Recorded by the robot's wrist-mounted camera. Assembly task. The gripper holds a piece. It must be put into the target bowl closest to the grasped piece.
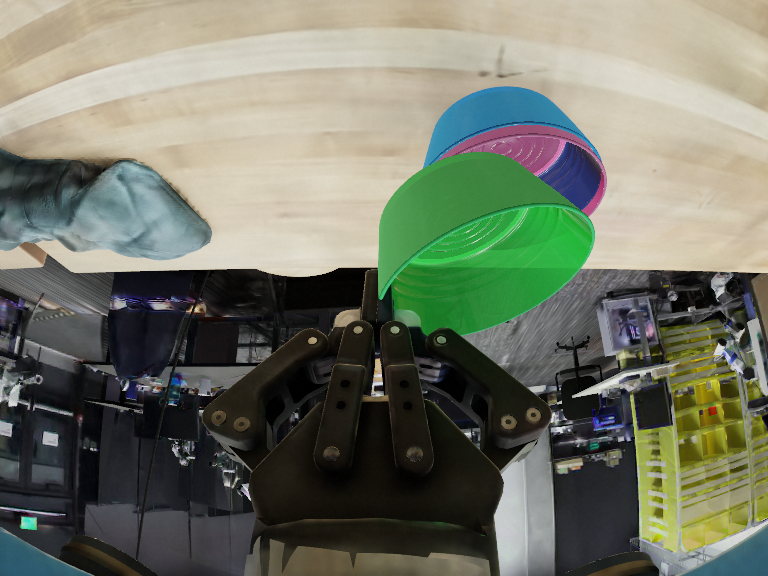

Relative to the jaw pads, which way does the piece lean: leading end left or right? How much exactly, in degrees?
Left, 13°
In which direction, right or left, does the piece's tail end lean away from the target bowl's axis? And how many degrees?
Right, 15°
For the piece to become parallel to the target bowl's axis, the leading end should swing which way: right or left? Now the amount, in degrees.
Right, 15°
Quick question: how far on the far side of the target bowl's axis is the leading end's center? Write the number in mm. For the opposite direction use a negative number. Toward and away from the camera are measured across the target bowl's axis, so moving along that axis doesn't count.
-17.1
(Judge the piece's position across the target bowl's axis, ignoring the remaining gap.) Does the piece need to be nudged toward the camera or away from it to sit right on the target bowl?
Away from it
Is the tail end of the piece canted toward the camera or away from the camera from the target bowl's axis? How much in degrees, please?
Toward, 3°
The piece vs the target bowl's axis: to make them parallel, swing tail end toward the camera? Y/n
No
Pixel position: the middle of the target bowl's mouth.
(515, 203)
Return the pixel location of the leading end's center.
(458, 213)
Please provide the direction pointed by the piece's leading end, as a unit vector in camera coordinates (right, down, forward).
[-0.24, -0.83, 0.50]
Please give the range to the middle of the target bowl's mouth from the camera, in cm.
24.5 cm
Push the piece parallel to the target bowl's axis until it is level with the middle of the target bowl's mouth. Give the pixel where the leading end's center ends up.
(456, 196)
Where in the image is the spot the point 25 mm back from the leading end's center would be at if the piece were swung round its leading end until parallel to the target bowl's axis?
(463, 251)
